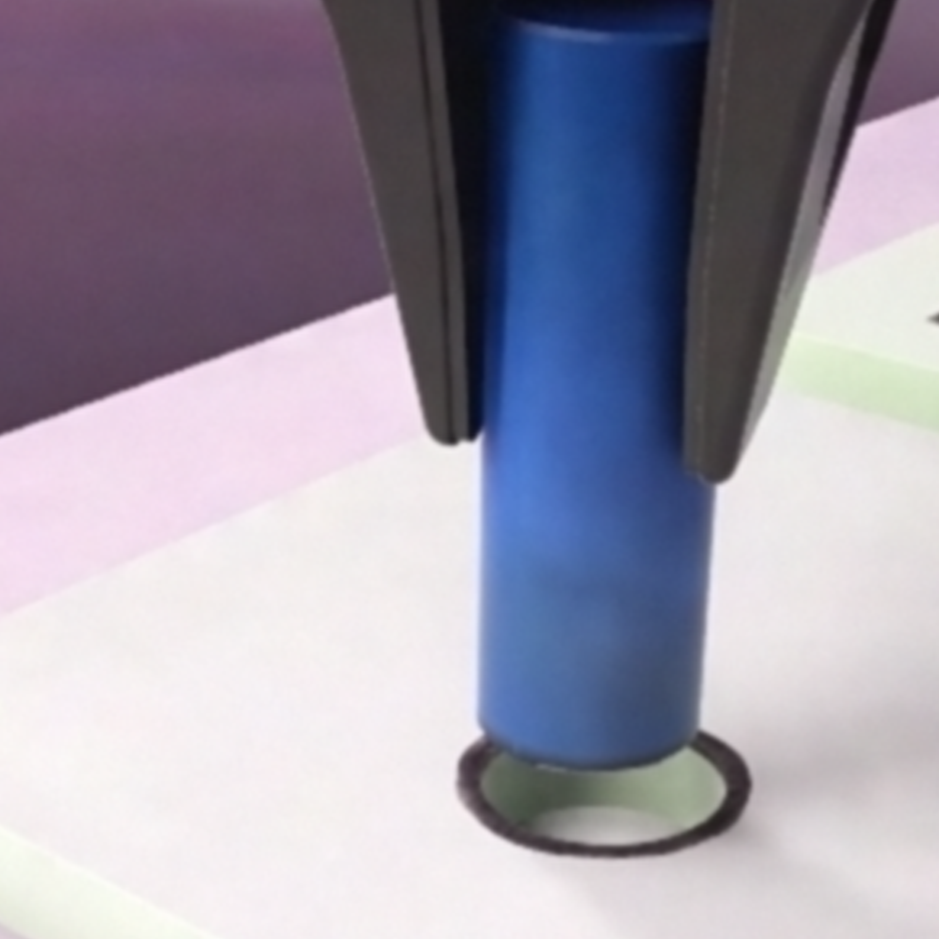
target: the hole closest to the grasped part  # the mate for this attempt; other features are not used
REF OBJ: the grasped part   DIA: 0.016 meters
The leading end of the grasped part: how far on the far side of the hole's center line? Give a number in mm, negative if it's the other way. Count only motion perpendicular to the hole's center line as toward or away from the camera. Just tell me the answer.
-3
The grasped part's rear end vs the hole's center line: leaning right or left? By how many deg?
1 degree right
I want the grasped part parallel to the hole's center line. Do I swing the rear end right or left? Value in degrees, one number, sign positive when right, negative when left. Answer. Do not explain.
-1
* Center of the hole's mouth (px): (603, 779)
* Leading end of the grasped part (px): (587, 721)
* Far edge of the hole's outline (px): (604, 719)
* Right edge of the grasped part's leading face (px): (699, 726)
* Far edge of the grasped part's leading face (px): (589, 669)
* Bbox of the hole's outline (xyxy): [480, 719, 725, 845]
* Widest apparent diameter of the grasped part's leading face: 224 px
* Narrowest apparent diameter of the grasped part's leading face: 108 px
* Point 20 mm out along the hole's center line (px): (610, 531)
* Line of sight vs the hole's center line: 60 degrees
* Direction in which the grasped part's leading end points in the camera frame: [-0.03, 0.89, 0.45]
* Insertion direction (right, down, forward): [-0.01, 0.89, 0.46]
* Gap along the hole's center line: 6 mm
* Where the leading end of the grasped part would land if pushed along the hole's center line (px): (585, 797)
